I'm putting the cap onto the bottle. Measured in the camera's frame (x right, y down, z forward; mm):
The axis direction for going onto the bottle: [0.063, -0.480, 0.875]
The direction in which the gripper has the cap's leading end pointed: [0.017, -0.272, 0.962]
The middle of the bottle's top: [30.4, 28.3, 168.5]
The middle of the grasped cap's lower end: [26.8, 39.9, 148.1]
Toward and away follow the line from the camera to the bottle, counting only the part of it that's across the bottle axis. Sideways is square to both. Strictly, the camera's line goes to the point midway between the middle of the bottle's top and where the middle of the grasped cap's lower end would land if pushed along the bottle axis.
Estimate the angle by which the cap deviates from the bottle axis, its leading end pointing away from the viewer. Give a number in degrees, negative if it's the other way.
+12

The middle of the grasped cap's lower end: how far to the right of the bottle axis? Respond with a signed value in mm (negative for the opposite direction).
-2.1

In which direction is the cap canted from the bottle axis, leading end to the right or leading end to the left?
left
